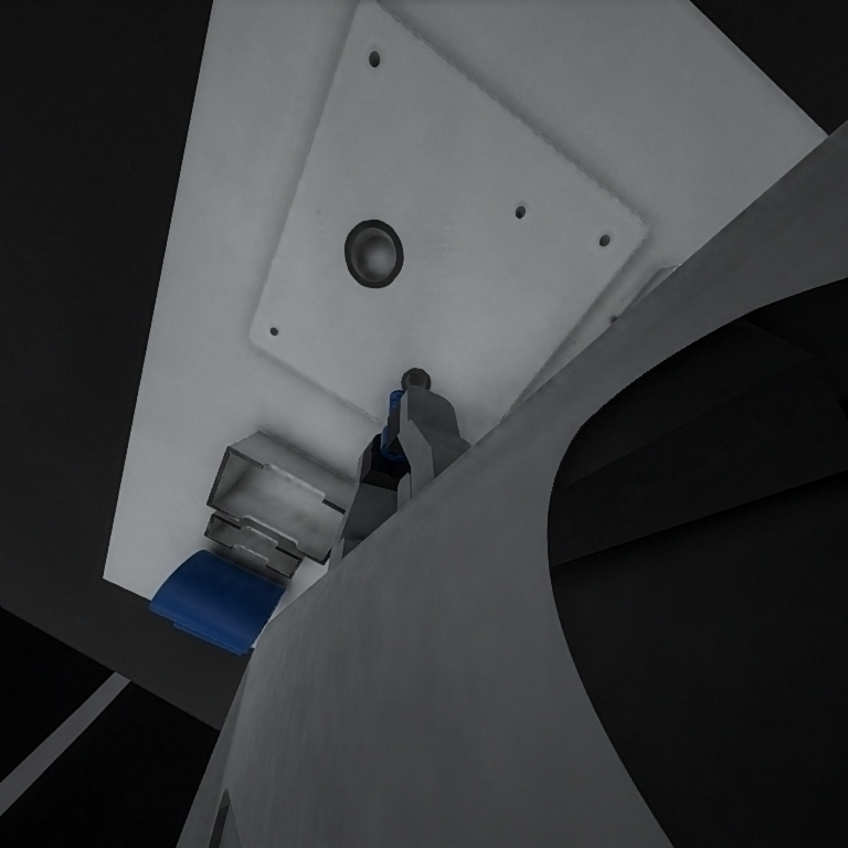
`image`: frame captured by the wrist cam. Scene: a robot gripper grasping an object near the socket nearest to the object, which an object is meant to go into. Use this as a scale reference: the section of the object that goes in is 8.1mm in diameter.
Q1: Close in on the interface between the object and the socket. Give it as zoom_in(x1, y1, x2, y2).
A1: zoom_in(340, 320, 460, 440)
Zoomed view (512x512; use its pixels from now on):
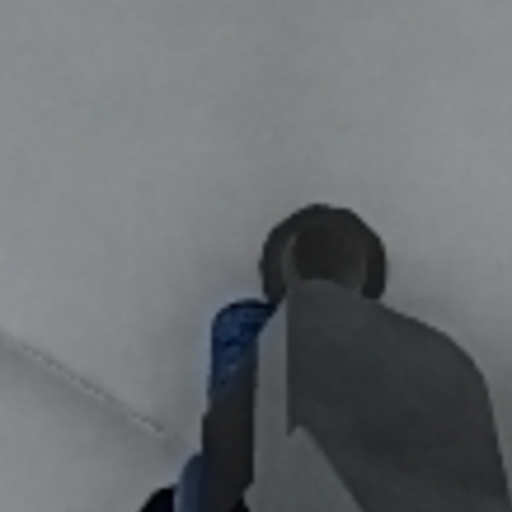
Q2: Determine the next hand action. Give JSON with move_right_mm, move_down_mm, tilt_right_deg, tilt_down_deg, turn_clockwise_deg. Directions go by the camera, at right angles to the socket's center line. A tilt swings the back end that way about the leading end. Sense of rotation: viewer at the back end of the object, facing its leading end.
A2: {"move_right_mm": 6.6, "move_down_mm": -5.3, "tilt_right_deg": -8, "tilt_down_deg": -27, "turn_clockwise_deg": 0}
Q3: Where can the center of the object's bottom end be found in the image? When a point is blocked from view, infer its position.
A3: [252, 331]
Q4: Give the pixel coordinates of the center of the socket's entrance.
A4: [322, 270]
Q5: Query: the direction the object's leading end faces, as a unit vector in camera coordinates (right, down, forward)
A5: [-0.06, -0.72, 0.69]
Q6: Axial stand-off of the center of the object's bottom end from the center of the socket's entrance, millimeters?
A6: Hard to tell when looking along the axis: roughly 0 to 6 mm. A side view would help.
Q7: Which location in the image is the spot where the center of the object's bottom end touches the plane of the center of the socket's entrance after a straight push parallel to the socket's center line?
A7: [259, 322]
